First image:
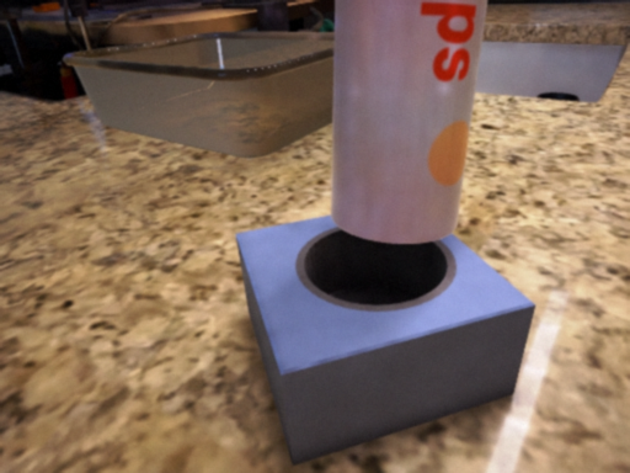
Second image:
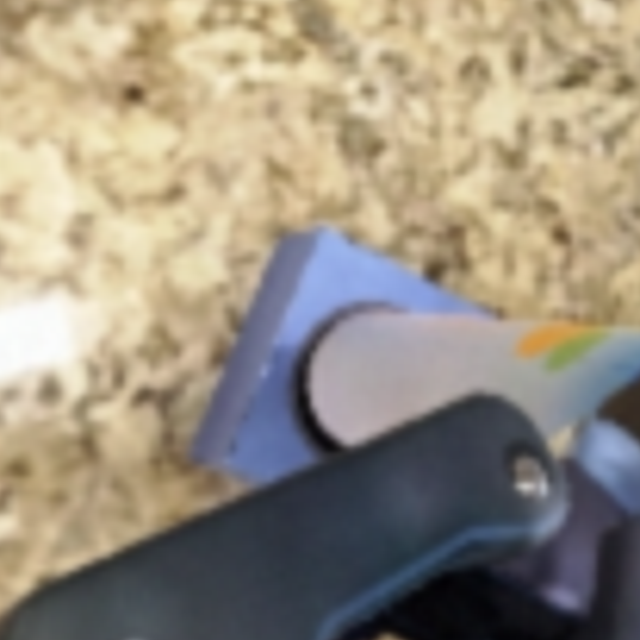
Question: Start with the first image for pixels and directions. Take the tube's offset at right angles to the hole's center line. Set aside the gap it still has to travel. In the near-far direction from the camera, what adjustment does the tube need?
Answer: Move it nearer the camera.
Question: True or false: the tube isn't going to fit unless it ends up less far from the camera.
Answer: True
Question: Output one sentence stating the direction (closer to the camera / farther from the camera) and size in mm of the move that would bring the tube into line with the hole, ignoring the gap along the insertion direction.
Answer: Move it 1.9 mm closer to the camera.
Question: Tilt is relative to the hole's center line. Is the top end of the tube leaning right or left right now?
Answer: Right
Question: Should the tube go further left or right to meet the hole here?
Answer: left
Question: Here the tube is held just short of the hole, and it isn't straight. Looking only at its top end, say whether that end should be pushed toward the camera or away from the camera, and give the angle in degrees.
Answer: Toward the camera, 9°
